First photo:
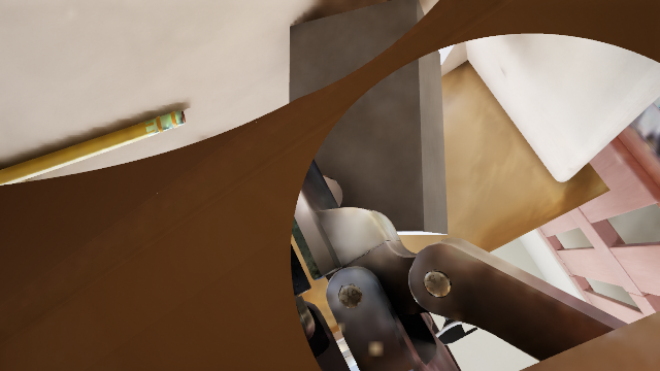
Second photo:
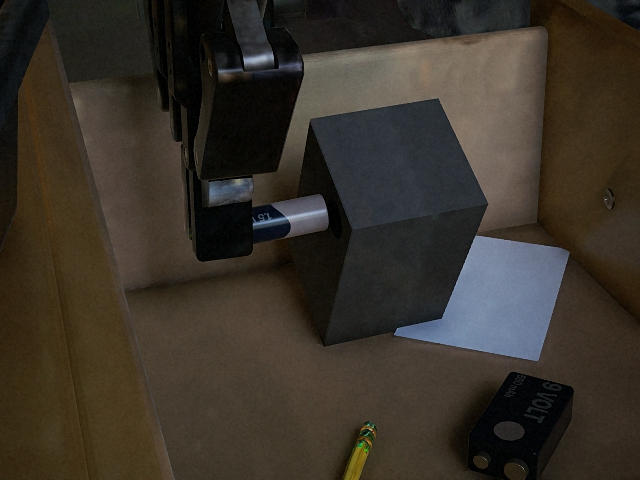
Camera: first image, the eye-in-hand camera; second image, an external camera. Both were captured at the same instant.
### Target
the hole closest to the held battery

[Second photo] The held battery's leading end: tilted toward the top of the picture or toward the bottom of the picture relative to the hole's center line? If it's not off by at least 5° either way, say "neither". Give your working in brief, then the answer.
Leading end at (326, 211)
20 mm back along its center line: (276, 221)
If it were straight, that would be at (276, 220)
The difference has a component of 0.7 px toward the bottom of the picture
At about 2.63 px/mm, that's 0.7 / 2.63 = 0.3 mm
Its back end leans asin(0.3 / 20) = 1° that way, so its leading end points toward the top of the picture
=> neither
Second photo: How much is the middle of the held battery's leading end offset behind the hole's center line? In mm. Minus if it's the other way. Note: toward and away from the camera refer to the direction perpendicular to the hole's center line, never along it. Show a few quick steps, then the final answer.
The second photo: leading end at (326, 211), hole at (334, 218)
The first photo: leading end at (327, 197), hole at (321, 196)
Let g be the gap along the axis, d the offset away from the second photo's camera, and s the offset downward in the second photo
s ≈ -3.4 mm
In the second photo it looks 2.7 mm out along the axis: 0.96 g + 0.28 d = 2.7
In the first photo it looks 0.0 mm across the axis (down is positive): -0.95 d - 0.32 s = 0.0
Solving: g = 2.5 mm, d = 1.1 mm
=> 1.1
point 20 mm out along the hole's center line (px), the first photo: (296, 190)
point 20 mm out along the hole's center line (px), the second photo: (284, 227)
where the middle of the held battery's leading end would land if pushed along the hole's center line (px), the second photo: (332, 210)
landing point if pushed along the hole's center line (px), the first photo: (329, 198)
